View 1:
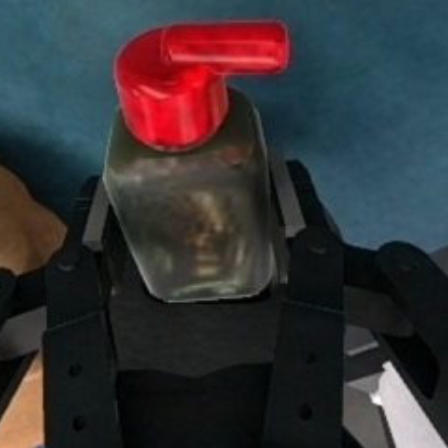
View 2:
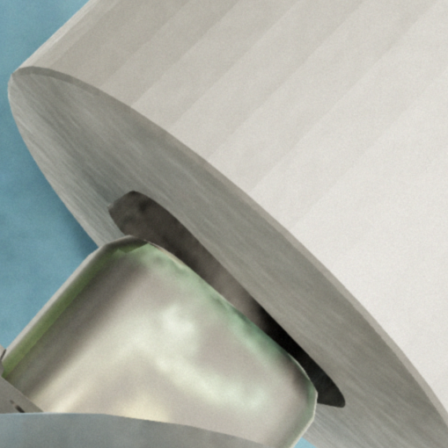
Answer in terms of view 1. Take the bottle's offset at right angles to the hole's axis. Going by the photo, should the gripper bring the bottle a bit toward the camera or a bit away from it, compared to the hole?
A bit away from the camera, 4 mm.
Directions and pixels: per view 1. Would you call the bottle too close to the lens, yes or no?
Yes
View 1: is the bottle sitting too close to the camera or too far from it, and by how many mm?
too close to the camera, 4 mm
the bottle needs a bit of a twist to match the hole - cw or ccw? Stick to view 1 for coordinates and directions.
cw
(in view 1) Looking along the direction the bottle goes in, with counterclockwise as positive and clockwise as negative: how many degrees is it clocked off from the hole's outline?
2°
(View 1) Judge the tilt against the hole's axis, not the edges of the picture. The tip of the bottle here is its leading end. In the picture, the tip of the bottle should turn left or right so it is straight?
left
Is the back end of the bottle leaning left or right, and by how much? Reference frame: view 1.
Left, 5°
